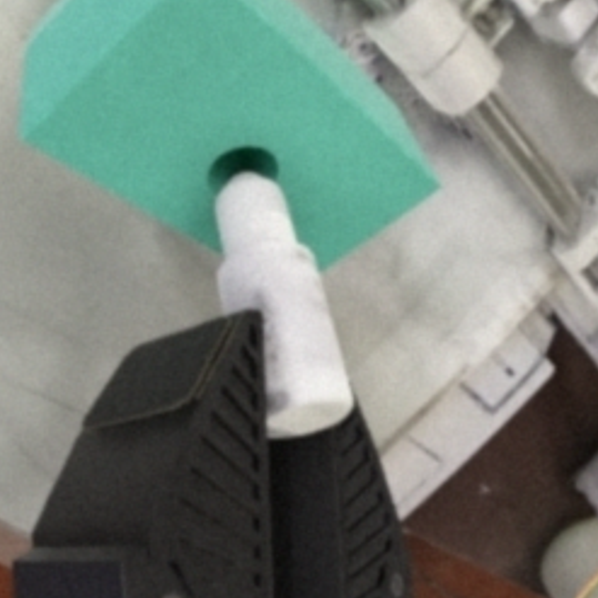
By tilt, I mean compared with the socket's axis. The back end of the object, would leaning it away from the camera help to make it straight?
No
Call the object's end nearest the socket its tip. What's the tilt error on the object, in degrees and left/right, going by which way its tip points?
2° right
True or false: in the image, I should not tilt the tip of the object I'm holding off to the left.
False
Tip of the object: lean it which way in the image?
Left
